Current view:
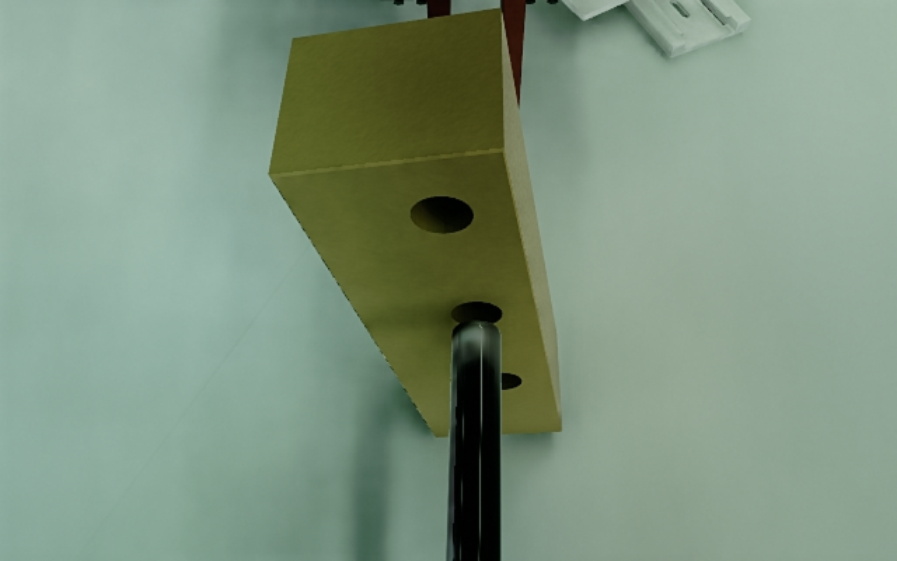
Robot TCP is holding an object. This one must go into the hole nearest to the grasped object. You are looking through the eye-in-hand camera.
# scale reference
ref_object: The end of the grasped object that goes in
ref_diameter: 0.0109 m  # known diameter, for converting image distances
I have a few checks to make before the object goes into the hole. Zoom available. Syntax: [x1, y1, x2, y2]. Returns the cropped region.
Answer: [320, 210, 580, 470]
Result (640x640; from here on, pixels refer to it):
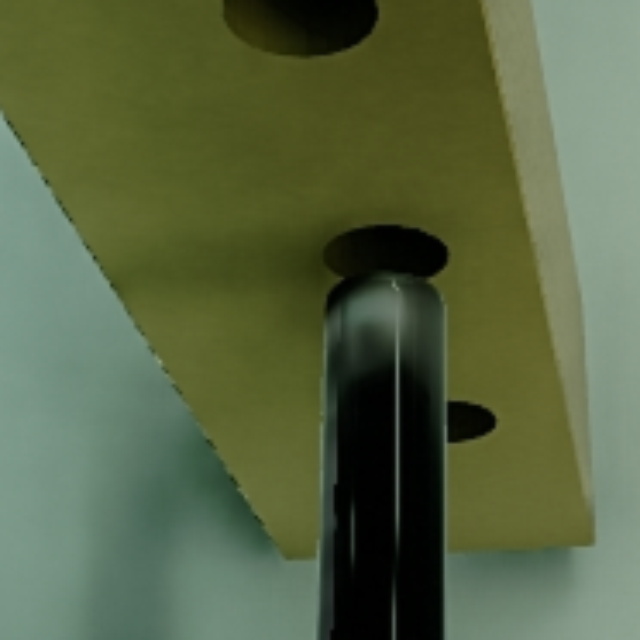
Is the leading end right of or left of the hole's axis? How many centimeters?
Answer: 0.0 cm
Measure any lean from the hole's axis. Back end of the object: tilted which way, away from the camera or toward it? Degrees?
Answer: Away from the camera, 5°
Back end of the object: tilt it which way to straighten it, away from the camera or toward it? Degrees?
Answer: Toward the camera, 5°
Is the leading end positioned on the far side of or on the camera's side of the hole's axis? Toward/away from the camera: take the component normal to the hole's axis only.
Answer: camera's side
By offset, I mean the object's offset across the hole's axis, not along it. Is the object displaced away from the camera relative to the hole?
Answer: No
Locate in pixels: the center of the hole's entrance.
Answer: [385, 256]
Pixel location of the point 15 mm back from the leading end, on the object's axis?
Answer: [383, 446]
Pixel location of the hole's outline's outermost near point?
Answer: [385, 225]
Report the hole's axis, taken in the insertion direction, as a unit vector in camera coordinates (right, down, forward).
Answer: [0.02, -0.86, 0.51]
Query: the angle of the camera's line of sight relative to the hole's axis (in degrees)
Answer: 62
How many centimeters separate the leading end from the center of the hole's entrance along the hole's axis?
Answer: 0.4 cm
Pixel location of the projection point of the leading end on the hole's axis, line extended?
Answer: [385, 296]
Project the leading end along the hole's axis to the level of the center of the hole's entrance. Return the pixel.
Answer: [385, 247]
